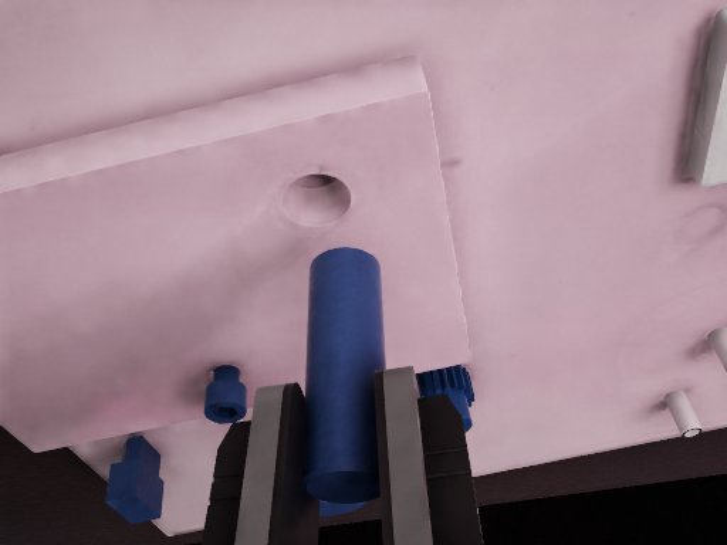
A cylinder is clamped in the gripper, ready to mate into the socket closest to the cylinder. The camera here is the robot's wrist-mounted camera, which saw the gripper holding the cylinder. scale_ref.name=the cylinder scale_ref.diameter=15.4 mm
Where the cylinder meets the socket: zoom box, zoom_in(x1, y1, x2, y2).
zoom_in(140, 70, 570, 500)
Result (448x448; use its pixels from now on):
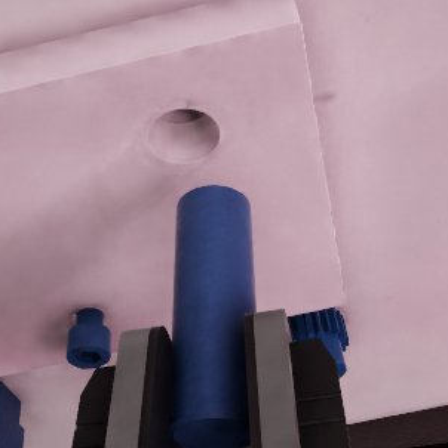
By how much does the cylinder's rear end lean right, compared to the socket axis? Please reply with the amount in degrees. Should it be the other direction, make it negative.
-5
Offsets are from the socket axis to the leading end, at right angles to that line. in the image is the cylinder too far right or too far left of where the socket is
too far right
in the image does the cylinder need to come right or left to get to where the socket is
left
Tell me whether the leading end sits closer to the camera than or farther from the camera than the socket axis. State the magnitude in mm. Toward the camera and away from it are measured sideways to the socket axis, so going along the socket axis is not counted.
closer, 0.2 mm
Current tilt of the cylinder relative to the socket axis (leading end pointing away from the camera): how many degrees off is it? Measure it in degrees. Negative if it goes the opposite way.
-2
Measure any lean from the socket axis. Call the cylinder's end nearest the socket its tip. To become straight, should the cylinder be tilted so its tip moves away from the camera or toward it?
It should be tilted so its tip moves away from the camera.
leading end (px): x=213, y=207
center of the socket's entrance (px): x=183, y=137
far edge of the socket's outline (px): x=187, y=163
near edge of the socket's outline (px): x=180, y=109
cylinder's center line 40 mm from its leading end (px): x=215, y=385
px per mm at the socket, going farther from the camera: 3.3
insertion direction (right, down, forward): [-0.11, -0.73, 0.67]
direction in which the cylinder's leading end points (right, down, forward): [-0.02, -0.77, 0.64]
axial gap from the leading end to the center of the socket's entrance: 22.7 mm
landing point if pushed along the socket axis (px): x=204, y=134
